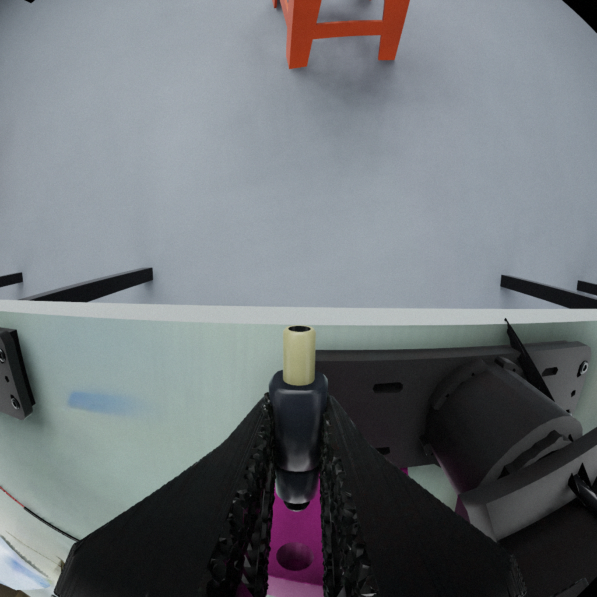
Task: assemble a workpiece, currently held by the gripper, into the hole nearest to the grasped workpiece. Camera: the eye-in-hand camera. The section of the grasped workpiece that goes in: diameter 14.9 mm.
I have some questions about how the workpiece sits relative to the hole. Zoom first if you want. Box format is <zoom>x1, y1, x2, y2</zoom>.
<zoom>160, 317, 440, 597</zoom>
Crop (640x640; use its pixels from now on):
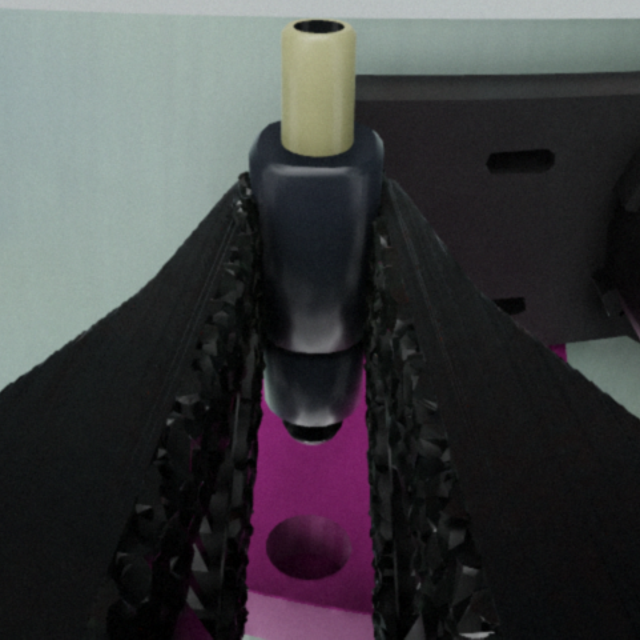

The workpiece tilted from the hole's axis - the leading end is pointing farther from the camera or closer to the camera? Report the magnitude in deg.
2° closer

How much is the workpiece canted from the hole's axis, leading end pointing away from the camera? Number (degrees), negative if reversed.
-2

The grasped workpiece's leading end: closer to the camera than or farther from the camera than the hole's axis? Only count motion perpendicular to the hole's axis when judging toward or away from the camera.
farther

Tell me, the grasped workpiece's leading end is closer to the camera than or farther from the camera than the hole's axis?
farther

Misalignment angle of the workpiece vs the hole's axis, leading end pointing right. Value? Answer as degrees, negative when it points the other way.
1

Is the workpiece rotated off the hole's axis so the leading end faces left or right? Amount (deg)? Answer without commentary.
1° right
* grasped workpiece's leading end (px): [312, 427]
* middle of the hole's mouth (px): [308, 546]
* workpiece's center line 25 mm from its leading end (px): [314, 314]
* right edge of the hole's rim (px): [351, 547]
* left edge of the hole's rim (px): [265, 544]
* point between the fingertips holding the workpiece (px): [316, 206]
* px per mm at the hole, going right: 5.4
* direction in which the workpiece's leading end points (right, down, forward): [-0.01, 0.99, 0.17]
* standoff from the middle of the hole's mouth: 35.0 mm
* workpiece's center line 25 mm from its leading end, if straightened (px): [316, 317]
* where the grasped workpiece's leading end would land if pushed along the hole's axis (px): [308, 534]
